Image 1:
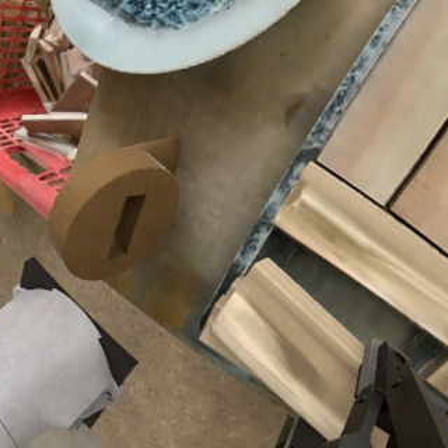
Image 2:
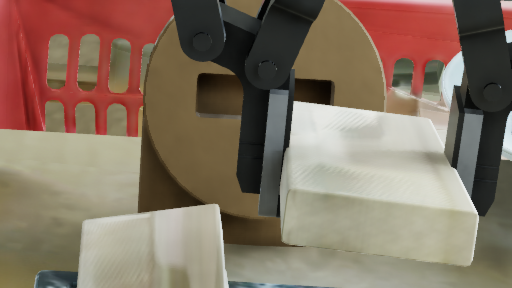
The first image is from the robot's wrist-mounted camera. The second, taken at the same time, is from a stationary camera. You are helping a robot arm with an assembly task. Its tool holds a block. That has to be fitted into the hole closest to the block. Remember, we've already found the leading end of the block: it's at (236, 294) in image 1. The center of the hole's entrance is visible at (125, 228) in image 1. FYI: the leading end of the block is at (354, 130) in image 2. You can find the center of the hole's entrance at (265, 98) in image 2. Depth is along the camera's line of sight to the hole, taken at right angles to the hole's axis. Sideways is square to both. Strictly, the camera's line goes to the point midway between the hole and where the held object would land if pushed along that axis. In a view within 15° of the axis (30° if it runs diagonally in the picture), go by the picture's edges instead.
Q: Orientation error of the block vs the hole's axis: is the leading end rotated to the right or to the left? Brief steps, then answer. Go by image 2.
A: Leading end at (354, 130)
50 mm back along its center line: (361, 158)
If it were straight, that would be at (369, 148)
The difference has a component of 7.7 px to the left
At about 3.45 px/mm, that's 7.7 / 3.45 = 2.2 mm
Its back end leans asin(2.2 / 50) = 3° that way, so its leading end points to the right
Answer: Right
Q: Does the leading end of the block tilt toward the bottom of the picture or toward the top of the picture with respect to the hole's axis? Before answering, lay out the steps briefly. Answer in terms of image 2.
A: Leading end at (354, 130)
50 mm back along its center line: (361, 158)
If it were straight, that would be at (369, 148)
The difference has a component of 9.8 px toward the bottom of the picture
At about 3.44 px/mm, that's 9.8 / 3.44 = 2.8 mm
Its back end leans asin(2.8 / 50) = 3° that way, so its leading end points toward the top of the picture
Answer: Up
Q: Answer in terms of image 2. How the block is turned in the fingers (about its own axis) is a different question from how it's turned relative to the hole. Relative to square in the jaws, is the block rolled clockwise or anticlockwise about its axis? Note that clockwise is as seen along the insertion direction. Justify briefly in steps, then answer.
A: Across its leading end, its midline runs from (280, 121) to (429, 140)
Square in the fingers, that would run from (279, 123) to (429, 138)
So it's rolled about 2° clockwise
Answer: Clockwise
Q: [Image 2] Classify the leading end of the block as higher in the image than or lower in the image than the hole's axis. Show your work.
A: Leading end at (354, 130), hole at (265, 98)
Gap along the axis ≈ 84.4 mm
Pushed straight in, it lands at (333, 105)
Its miss has a component of 7.3 px toward the bottom of the picture
Scale that way ≈ 2.81 px/mm
Offset = 7.3 / 2.81 = 2.6 mm
Answer: Lower
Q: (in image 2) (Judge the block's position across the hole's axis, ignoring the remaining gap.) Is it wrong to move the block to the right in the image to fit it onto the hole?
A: Yes
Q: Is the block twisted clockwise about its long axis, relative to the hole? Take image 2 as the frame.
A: Yes
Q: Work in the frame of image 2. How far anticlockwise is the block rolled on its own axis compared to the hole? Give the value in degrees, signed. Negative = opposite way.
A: -4
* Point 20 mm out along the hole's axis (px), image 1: (143, 248)
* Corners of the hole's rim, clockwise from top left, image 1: (125, 196), (147, 193), (125, 255), (106, 260)
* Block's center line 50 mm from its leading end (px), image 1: (312, 365)
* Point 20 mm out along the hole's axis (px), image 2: (267, 103)
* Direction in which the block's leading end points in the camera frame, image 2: [0.01, -0.17, 0.99]
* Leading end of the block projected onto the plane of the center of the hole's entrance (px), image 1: (138, 194)
